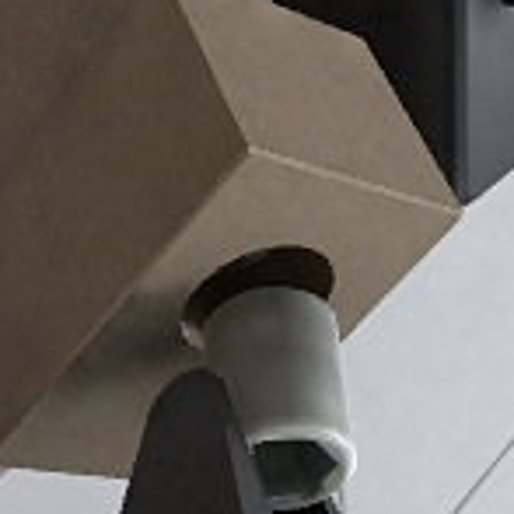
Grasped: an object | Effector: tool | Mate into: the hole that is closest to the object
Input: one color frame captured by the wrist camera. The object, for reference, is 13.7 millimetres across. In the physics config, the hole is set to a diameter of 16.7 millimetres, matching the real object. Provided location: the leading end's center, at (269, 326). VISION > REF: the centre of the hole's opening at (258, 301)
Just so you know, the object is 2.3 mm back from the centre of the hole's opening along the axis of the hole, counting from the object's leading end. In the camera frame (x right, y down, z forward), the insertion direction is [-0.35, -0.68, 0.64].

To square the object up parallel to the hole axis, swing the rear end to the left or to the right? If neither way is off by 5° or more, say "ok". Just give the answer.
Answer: right
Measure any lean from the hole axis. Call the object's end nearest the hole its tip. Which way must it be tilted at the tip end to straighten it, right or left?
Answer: left
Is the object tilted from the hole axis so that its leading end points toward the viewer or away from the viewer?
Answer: away
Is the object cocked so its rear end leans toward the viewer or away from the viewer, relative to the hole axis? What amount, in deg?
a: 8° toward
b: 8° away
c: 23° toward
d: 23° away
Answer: a
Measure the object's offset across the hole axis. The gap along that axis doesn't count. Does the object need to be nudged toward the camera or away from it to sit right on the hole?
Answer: Toward it
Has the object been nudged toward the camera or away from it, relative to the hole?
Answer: Away from it
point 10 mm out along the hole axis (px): (292, 378)
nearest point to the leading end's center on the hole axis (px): (266, 318)
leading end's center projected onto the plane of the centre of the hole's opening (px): (262, 309)
